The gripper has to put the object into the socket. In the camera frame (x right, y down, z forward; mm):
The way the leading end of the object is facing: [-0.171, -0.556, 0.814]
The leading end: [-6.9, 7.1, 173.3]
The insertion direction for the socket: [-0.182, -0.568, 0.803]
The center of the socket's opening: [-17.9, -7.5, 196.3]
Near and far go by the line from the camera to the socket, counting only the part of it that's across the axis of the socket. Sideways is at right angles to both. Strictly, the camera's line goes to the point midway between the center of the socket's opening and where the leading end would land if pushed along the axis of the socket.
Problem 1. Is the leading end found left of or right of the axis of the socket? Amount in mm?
5.9 mm right
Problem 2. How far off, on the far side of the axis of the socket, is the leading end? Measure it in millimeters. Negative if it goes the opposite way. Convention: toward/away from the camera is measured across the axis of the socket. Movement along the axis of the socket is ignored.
-0.5
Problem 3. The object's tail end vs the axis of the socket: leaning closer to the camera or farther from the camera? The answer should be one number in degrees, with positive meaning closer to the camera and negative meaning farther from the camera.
1
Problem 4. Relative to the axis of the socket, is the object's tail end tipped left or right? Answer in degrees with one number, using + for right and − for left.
0
